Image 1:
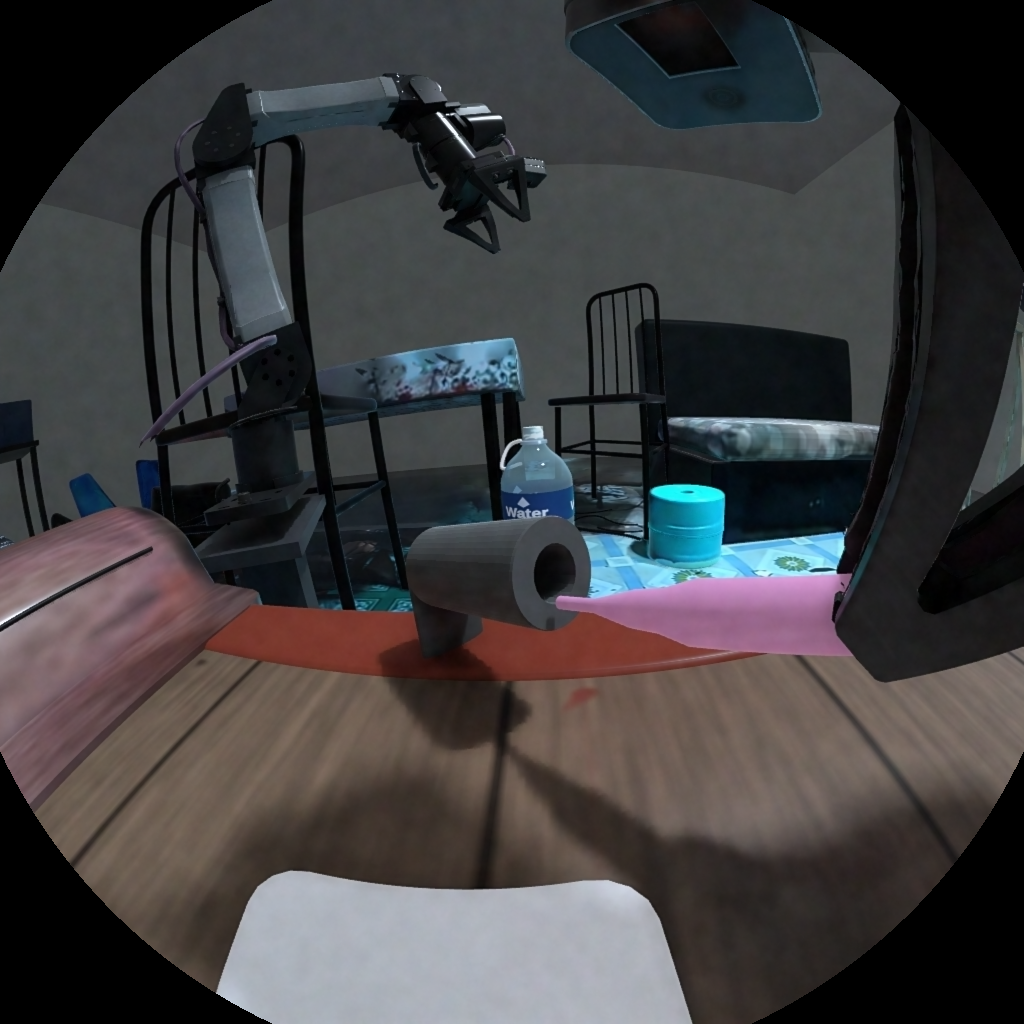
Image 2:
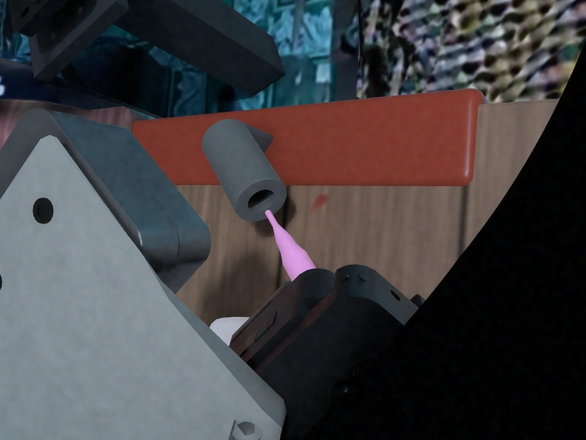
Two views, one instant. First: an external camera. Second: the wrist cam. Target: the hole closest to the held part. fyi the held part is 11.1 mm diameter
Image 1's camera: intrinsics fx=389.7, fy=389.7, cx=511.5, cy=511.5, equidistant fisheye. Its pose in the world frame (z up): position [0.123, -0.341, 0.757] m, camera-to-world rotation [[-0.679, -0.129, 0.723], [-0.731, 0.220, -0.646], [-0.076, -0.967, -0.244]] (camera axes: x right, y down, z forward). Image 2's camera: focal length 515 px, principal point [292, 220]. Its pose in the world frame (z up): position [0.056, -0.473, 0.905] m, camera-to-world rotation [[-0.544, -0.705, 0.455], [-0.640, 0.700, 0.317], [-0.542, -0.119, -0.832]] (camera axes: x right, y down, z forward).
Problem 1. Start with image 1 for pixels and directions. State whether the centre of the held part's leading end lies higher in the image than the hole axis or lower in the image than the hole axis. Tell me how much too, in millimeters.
lower, 6.0 mm
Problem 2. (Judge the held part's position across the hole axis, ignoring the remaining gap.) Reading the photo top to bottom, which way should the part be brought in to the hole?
Toward the top
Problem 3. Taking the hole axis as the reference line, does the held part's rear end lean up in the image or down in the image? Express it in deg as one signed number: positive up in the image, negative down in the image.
0.7
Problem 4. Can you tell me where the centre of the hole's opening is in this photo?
[555, 573]
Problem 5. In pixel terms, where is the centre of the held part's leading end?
[560, 602]
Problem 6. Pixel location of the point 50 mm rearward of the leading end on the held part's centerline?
[818, 614]
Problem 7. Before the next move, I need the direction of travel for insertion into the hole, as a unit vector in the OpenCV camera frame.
[-0.65, 0.08, 0.76]
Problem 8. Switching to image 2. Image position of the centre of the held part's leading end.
[267, 212]
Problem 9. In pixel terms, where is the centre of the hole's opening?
[261, 201]
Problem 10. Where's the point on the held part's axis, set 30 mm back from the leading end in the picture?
[295, 259]
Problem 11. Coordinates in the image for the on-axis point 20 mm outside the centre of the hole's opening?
[279, 231]
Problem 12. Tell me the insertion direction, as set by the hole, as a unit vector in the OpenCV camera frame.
[-0.42, -0.66, 0.62]
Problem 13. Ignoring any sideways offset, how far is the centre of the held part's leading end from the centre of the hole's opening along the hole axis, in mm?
2.3 mm
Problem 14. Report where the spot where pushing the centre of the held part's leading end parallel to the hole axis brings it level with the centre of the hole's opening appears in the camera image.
[265, 208]
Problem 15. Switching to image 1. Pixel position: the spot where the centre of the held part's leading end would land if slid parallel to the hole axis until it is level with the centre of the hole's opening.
[552, 601]
